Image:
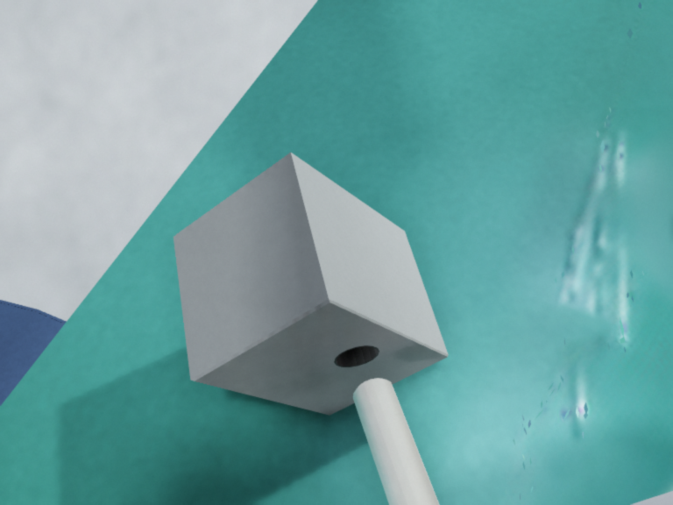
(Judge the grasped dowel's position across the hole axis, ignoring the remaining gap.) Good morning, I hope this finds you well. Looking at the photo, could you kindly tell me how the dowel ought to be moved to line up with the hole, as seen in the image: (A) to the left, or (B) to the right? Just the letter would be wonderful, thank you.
A
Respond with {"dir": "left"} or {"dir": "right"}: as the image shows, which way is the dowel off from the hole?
{"dir": "right"}
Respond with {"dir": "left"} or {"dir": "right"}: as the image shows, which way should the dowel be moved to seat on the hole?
{"dir": "left"}
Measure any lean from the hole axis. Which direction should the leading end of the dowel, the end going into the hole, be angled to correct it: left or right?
right
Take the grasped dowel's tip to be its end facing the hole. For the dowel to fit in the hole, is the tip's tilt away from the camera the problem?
Yes
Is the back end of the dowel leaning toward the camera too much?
Yes
